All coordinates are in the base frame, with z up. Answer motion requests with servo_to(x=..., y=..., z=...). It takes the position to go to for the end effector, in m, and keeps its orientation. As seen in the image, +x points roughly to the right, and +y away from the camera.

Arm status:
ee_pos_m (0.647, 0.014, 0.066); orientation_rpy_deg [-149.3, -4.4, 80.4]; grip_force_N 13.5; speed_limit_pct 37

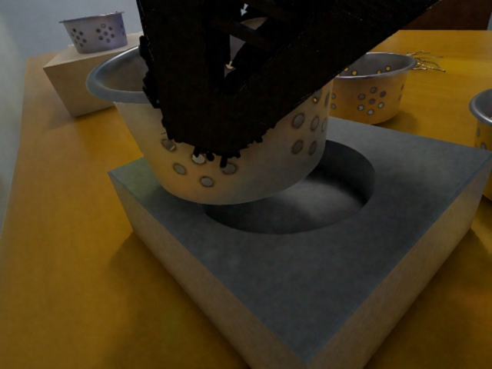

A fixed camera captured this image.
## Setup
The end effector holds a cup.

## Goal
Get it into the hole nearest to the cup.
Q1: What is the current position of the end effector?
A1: (0.647, 0.014, 0.066)

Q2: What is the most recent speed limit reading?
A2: 37%
